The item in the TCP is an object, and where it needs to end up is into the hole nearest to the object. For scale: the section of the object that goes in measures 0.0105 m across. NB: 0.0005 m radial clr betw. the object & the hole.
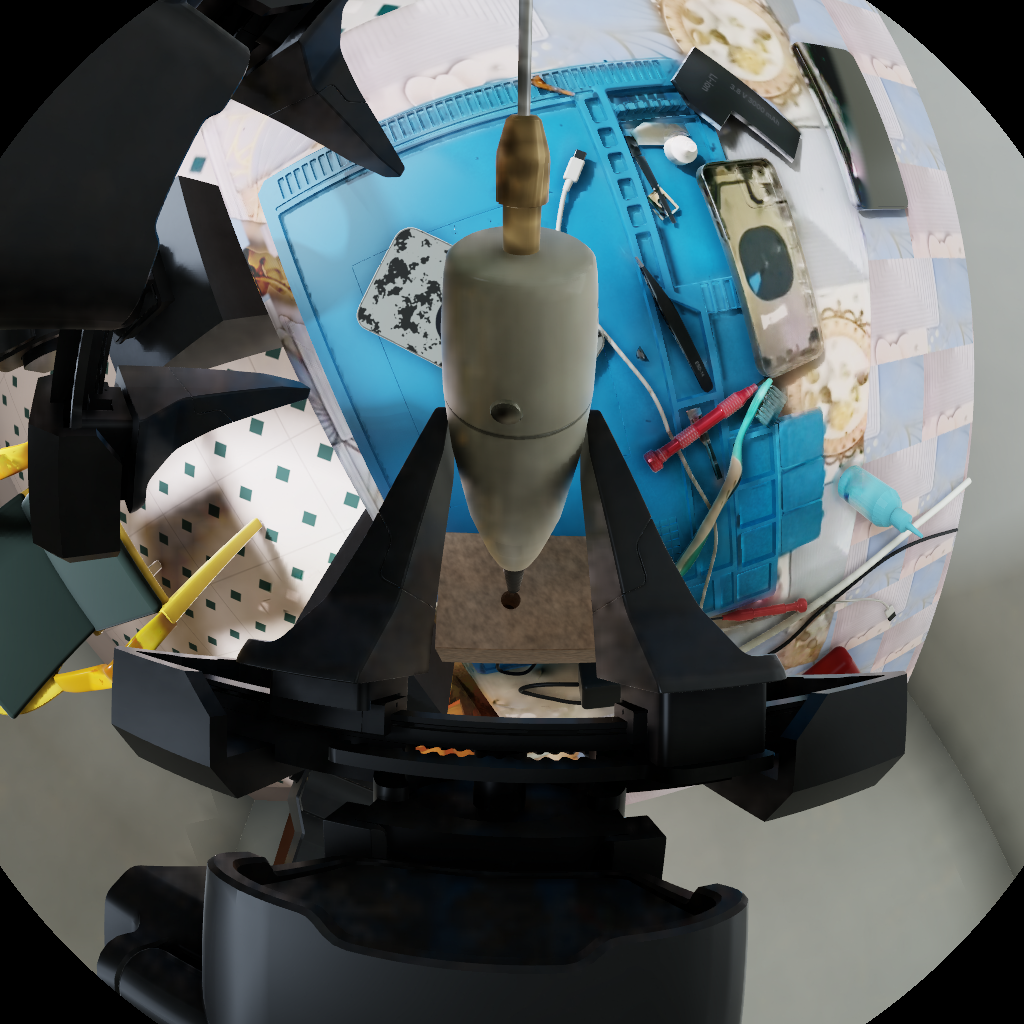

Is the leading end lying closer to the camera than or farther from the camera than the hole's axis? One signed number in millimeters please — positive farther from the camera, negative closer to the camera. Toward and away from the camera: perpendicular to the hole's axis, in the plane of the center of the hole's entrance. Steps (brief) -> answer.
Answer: Leading end at (513, 587), hole at (510, 599)
Gap along the axis ≈ 34.0 mm
Pushed straight in, it lands at (508, 605)
Its miss has a component of 6.4 px closer to the camera
Scale that way ≈ 1.65 px/mm
Offset = 6.4 / 1.65 = 3.9 mm
So: -3.9

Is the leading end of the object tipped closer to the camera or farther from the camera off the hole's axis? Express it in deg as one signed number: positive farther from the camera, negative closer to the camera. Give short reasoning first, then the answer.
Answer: If it were straight, the object would be seen about 19° from end-on
It's seen about 21° from end-on
Its tail end leans 21 - 19 = 2° farther from the camera, so its leading end points closer to the camera
So: -2

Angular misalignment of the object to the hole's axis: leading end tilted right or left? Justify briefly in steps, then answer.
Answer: Leading end at (513, 587)
50 mm back along its center line: (514, 542)
If it were straight, that would be at (523, 547)
The difference has a component of 10.1 px left
At about 2.53 px/mm, that's 10.1 / 2.53 = 4.0 mm
Its tail end leans asin(4.0 / 50) = 5° that way, so its leading end points right
So: right

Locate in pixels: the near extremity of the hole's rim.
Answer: (508, 609)

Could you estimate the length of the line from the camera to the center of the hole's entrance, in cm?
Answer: 25.0 cm

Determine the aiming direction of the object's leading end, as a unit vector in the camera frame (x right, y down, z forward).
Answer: [-0.01, 0.51, 0.86]

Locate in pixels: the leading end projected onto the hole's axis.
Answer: (515, 580)
